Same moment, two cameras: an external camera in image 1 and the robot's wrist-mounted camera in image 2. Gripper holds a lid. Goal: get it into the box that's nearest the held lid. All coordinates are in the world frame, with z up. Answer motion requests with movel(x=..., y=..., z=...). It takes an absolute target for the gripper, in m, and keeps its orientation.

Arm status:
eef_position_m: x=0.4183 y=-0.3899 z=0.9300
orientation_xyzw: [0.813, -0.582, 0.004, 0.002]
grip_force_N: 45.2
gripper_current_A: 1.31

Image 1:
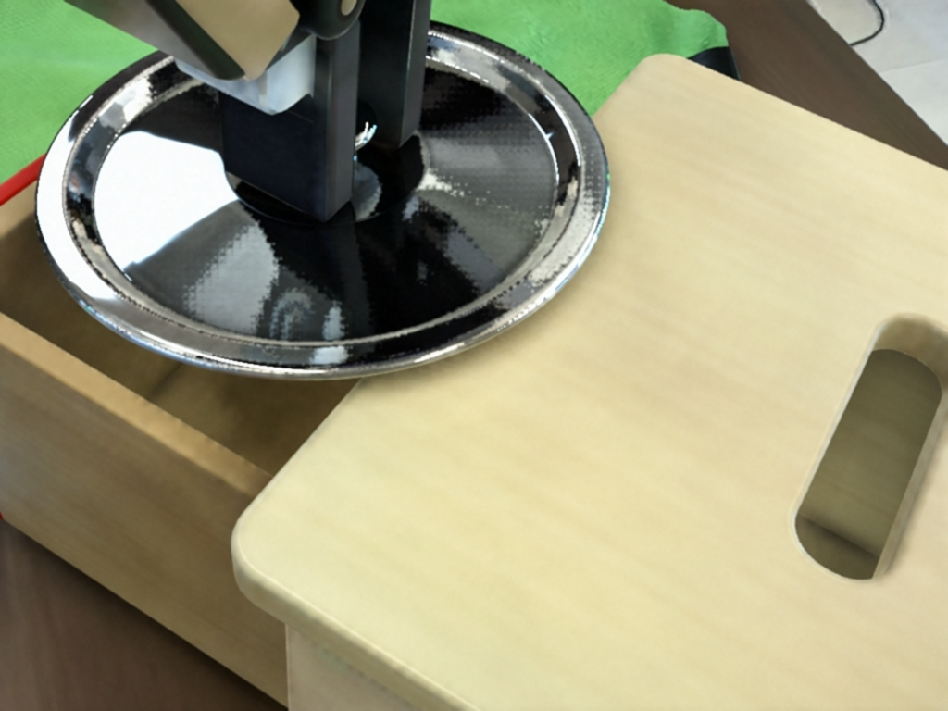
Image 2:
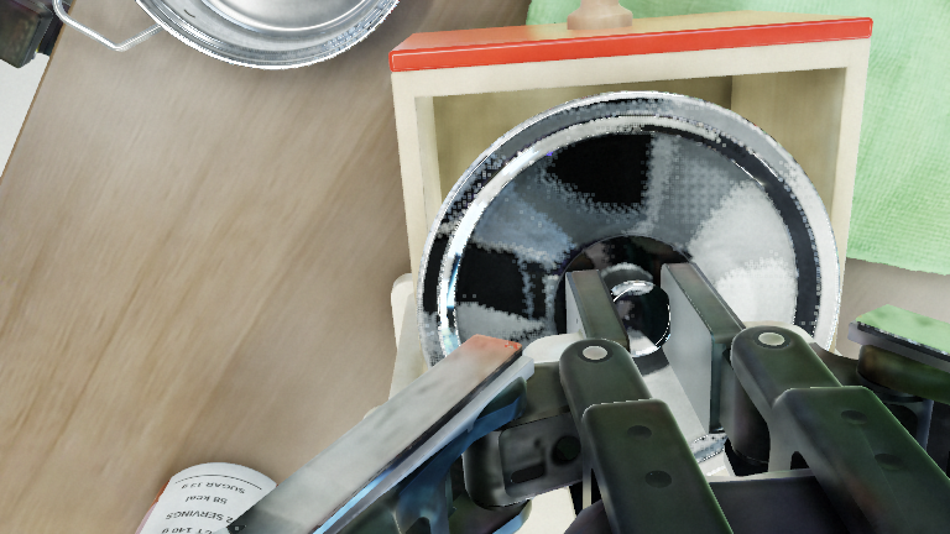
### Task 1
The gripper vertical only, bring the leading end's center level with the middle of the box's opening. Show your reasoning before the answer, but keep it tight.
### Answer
Now at x=0.4183 y=-0.3899 z=0.9300
Move by x=0.0000 y=0.0000 z=-0.0186
x: 0.4183 + 0.0000 = 0.4183
y: -0.3899 + 0.0000 = -0.3899
z: 0.9300 - 0.0186 = 0.9114
So: movel(x=0.4183, y=-0.3899, z=0.9114)
